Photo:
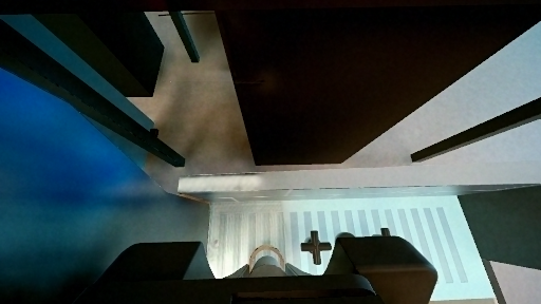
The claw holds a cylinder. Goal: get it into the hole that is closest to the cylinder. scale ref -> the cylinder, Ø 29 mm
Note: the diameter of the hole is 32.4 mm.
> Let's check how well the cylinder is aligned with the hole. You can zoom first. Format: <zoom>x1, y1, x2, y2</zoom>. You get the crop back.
<zoom>190, 194, 300, 304</zoom>
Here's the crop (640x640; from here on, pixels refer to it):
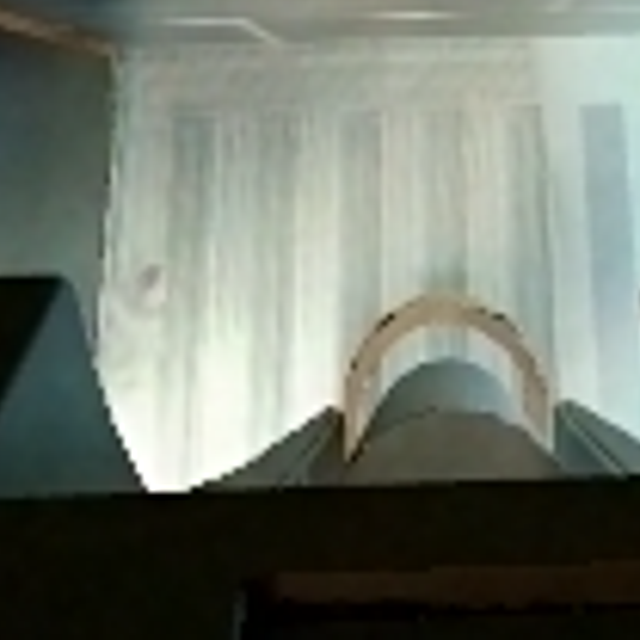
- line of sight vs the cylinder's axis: 7°
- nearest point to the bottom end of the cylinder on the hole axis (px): (446, 443)
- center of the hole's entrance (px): (445, 420)
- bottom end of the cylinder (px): (447, 453)
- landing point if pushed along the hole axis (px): (445, 429)
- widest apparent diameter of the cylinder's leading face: 197 px
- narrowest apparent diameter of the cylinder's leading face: 164 px

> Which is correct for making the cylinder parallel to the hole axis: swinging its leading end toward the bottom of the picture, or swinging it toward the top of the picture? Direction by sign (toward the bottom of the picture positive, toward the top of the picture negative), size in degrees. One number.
-7

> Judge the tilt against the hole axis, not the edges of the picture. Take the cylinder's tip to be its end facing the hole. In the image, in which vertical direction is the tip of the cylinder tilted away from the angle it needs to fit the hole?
Down
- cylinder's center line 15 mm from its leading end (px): (447, 466)
